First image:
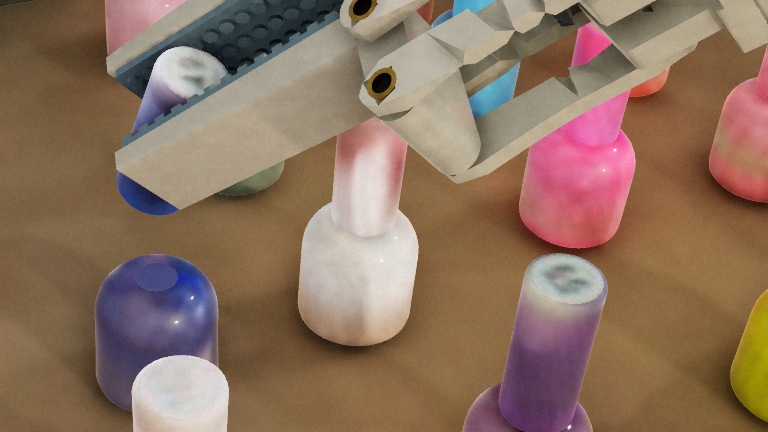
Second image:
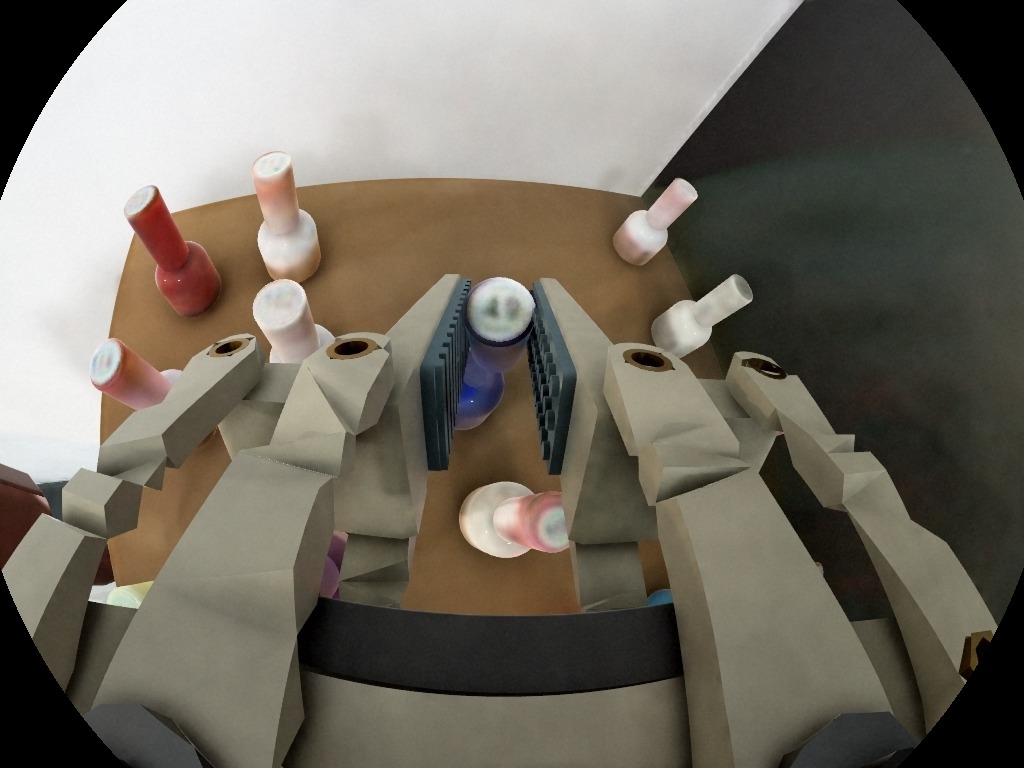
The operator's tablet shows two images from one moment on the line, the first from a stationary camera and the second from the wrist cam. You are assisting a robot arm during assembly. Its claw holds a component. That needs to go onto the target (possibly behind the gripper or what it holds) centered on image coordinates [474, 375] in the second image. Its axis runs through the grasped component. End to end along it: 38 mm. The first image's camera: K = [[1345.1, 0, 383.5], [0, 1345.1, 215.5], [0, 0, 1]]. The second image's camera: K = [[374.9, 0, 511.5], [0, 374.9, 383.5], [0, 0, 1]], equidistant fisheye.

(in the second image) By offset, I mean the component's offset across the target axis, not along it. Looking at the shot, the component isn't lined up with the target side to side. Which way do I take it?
Left

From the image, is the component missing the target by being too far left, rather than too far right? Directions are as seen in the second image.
No

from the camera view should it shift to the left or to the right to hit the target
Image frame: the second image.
to the left

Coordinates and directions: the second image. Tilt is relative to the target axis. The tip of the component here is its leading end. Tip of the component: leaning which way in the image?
Right

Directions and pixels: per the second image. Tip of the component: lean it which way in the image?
Left

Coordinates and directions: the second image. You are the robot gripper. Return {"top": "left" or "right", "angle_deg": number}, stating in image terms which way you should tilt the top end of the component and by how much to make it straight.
{"top": "right", "angle_deg": 15}

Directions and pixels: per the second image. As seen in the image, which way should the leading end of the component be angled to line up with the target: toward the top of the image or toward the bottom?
bottom
